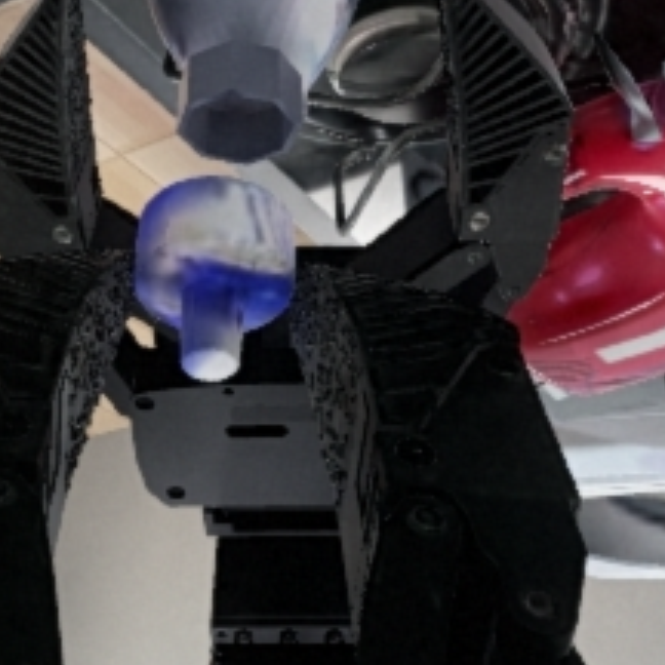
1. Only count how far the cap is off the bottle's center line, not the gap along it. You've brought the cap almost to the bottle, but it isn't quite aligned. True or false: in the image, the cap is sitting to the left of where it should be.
True
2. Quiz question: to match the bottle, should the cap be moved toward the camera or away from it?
Toward it
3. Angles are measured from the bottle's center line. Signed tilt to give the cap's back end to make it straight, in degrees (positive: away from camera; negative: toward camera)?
+9°
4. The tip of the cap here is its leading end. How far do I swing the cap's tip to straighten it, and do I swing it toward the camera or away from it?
9°, toward the camera
